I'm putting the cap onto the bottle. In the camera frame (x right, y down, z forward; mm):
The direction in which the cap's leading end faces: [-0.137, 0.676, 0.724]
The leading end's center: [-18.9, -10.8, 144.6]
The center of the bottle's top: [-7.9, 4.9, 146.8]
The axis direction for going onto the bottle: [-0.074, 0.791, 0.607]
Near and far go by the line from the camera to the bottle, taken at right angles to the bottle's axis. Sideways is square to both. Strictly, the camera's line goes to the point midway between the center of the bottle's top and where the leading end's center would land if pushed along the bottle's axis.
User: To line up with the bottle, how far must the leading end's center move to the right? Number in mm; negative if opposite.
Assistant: +11.5
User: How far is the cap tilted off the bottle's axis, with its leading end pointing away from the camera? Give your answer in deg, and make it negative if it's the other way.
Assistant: +10
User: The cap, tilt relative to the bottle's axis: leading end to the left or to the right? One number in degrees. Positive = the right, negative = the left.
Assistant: -3
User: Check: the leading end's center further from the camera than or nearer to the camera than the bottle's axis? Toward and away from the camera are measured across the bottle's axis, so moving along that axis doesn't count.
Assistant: further
